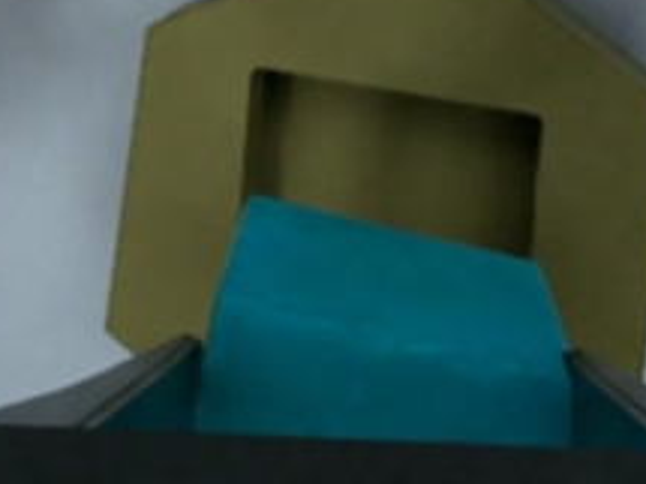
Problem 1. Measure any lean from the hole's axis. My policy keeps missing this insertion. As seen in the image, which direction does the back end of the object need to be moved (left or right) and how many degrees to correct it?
Left, 8 degrees
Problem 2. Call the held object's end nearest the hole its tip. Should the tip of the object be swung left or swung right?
It should be swung right.
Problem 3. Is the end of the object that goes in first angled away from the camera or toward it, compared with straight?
away
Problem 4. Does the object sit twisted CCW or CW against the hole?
It sits twisted 6° CW.
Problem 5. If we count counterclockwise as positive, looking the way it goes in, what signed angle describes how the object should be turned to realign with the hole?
6°
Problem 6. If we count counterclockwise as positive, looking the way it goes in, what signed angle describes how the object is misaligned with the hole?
-6°
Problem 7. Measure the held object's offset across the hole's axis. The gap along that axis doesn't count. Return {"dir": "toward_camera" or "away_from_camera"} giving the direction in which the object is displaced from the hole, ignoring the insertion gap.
{"dir": "away_from_camera"}
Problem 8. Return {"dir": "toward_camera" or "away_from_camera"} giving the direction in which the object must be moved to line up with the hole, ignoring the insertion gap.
{"dir": "toward_camera"}
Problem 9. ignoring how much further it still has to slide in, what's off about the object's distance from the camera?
it's too far
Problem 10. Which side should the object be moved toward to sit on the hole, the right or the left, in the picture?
left
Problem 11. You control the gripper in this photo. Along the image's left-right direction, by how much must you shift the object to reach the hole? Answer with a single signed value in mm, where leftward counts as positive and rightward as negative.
+4 mm
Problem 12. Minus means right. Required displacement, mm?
4 mm
